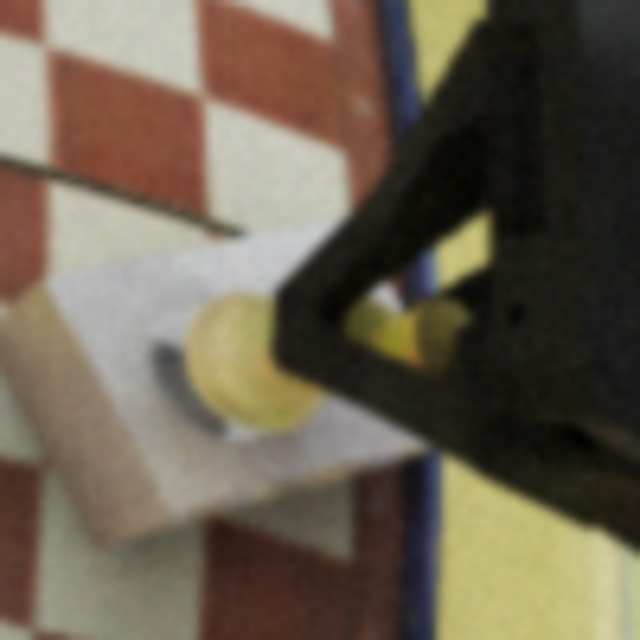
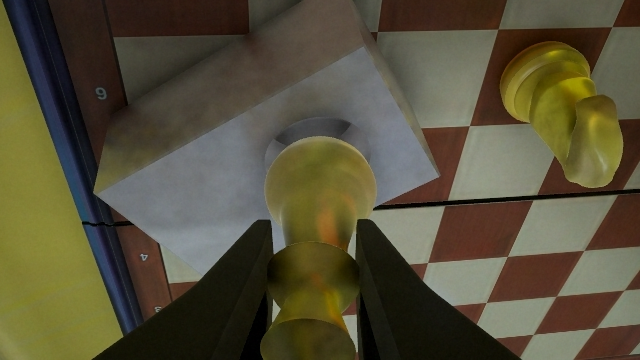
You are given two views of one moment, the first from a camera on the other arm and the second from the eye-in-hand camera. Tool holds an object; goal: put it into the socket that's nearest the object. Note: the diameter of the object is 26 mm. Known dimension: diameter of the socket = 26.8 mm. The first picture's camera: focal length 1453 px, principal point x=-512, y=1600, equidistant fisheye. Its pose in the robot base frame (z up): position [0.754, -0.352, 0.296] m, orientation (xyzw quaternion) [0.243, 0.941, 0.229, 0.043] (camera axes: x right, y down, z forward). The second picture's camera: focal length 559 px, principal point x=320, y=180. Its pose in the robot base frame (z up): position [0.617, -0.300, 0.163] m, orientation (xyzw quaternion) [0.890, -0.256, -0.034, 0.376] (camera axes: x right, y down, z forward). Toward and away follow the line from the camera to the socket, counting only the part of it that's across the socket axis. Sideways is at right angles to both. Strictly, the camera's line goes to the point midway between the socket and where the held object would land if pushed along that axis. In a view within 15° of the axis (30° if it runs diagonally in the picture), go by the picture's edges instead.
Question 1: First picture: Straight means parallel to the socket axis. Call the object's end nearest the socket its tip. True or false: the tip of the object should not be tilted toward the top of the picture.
True
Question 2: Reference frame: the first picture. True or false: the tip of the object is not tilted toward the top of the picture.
False
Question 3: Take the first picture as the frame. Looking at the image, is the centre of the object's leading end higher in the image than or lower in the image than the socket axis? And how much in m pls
0.0004 m lower
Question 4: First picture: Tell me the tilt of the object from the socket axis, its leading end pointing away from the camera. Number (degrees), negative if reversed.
-1.3
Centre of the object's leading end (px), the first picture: x=239, y=363
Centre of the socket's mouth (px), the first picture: x=217, y=372
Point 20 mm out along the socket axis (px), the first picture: x=273, y=341
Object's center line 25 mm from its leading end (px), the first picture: x=336, y=353
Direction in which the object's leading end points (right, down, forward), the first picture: [-0.20, -0.59, 0.78]
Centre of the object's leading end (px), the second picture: x=321, y=179
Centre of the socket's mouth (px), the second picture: x=318, y=159
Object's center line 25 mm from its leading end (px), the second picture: x=315, y=248
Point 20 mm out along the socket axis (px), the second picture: x=329, y=218
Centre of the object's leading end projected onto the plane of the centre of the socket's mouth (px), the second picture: x=317, y=158
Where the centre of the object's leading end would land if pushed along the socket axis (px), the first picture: x=219, y=374
